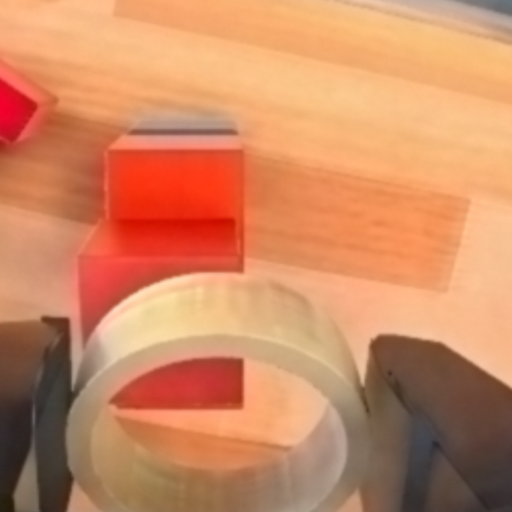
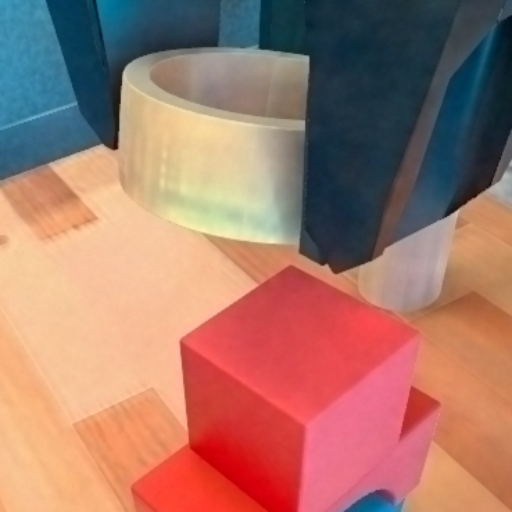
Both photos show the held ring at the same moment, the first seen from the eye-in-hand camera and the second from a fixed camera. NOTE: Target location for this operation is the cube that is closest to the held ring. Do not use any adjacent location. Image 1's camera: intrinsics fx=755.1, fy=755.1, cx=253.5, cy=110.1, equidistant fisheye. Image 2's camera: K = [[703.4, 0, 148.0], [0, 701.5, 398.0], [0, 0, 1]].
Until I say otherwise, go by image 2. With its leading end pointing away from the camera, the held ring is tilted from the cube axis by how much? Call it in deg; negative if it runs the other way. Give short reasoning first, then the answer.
Leading end at (251, 184)
10 mm back along its center line: (262, 117)
If it were straight, that would be at (250, 121)
The difference has a component of 5.5 px away from the camera
At about 3.26 px/mm, that's 5.5 / 3.26 = 1.7 mm
Its tail end leans asin(1.7 / 10) = 10° that way, so its leading end points towards the camera
So: -10

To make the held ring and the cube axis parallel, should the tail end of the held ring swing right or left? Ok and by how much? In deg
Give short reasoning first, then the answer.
Leading end at (251, 184)
10 mm back along its center line: (262, 117)
If it were straight, that would be at (250, 121)
The difference has a component of 11.9 px right
At about 7.08 px/mm, that's 11.9 / 7.08 = 1.7 mm
Its tail end leans asin(1.7 / 10) = 10° that way, so its leading end points left
So: 10° left

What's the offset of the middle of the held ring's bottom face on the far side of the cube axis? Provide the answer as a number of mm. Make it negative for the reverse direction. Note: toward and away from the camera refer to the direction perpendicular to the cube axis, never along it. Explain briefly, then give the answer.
Image 2: leading end at (251, 184), cube at (297, 333)
Image 1: leading end at (218, 389), cube at (160, 334)
Let g be the gap along the axis, d the offset away from image 2's camera, and s the offset to the right in image 2
s ≈ -7.5 mm
In image 2 it looks 22.5 mm out along the axis: 0.74 g + 0.67 d + 0.03 s = 22.5
In image 1 it looks 9.7 mm across the axis (right is positive): 0.81 d - 0.59 s = 9.7
Solving: g = 24.8 mm, d = 6.5 mm
So: 6.5
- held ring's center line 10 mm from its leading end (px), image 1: (218, 434)
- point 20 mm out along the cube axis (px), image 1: (152, 379)
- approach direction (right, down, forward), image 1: [-0.06, -0.06, 1.00]
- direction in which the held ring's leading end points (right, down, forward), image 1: [-0.05, -0.30, 0.95]
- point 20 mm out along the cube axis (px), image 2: (302, 234)
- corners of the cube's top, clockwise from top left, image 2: (176, 338), (291, 260), (425, 329), (306, 426)
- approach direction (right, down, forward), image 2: [0.12, 0.68, 0.72]
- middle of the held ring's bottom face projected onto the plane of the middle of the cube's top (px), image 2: (254, 309)
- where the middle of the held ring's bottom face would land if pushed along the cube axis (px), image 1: (216, 332)

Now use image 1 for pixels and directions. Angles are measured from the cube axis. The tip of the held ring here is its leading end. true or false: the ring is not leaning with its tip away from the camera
true

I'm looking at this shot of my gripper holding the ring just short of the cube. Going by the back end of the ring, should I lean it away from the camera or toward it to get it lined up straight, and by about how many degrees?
Toward the camera, 14°
